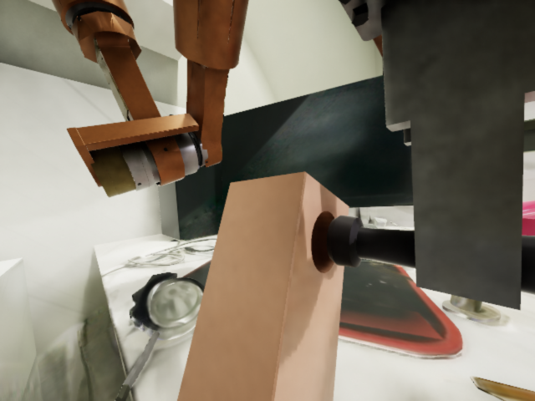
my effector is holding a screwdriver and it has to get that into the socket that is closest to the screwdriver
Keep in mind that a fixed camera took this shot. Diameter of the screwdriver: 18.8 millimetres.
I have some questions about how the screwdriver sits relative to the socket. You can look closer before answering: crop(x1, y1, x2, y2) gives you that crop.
crop(270, 170, 420, 320)
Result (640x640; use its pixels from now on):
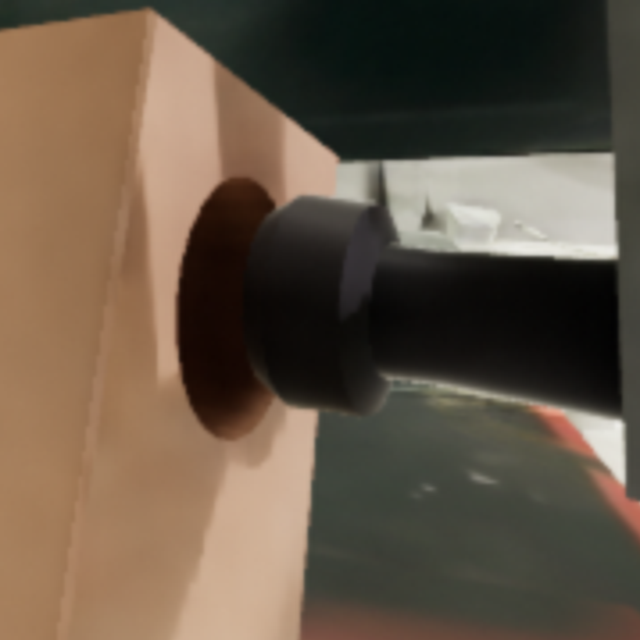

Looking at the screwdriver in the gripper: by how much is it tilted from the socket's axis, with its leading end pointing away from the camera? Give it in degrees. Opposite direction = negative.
-1

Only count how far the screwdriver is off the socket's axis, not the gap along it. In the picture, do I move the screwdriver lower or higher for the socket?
Move it lower in the picture.

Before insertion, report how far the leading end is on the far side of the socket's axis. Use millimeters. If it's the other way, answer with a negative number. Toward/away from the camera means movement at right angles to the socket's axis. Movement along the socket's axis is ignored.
+2

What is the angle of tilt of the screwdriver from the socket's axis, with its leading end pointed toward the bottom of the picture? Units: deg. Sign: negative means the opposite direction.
-1

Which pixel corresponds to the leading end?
(278, 296)

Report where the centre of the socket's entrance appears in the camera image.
(241, 305)

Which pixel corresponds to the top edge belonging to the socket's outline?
(248, 177)

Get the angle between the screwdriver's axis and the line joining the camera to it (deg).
68°

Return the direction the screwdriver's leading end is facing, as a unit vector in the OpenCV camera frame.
[-0.75, 0.01, 0.66]

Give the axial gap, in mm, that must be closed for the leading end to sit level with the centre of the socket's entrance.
3 mm

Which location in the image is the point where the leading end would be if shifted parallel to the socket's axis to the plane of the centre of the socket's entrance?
(252, 293)
